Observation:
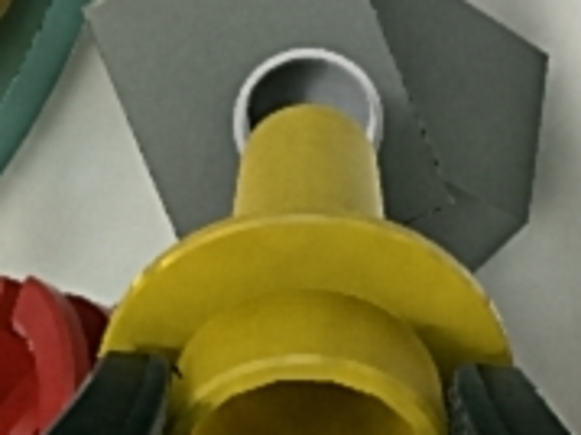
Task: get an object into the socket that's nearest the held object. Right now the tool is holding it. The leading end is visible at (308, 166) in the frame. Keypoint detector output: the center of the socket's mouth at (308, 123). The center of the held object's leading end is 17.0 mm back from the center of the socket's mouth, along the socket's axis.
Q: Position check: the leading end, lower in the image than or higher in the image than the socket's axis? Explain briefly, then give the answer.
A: Leading end at (308, 166), socket at (308, 123)
Gap along the axis ≈ 17.0 mm
Pushed straight in, it lands at (309, 150)
Its miss has a component of 26.9 px toward the bottom of the picture
Scale that way ≈ 6.14 px/mm
Offset = 26.9 / 6.14 = 4.4 mm
=> Lower

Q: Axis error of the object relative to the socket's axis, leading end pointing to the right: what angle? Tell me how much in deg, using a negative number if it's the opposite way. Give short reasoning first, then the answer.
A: Leading end at (308, 166)
50 mm back along its center line: (306, 333)
If it were straight, that would be at (307, 240)
The difference has a component of 1.5 px to the left
At about 9.22 px/mm, that's 1.5 / 9.22 = 0.2 mm
Its rear end leans asin(0.2 / 50) = 0° that way
=> 0

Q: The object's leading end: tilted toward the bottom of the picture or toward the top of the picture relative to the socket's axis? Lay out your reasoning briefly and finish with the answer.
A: Leading end at (308, 166)
50 mm back along its center line: (306, 333)
If it were straight, that would be at (307, 240)
The difference has a component of 96.6 px toward the bottom of the picture
At about 8.8 px/mm, that's 96.6 / 8.8 = 11.0 mm
Its rear end leans asin(11.0 / 50) = 13° that way, so its leading end points toward the top of the picture
=> Up
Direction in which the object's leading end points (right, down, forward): [0.00, -0.19, 0.98]
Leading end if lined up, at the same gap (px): (308, 137)
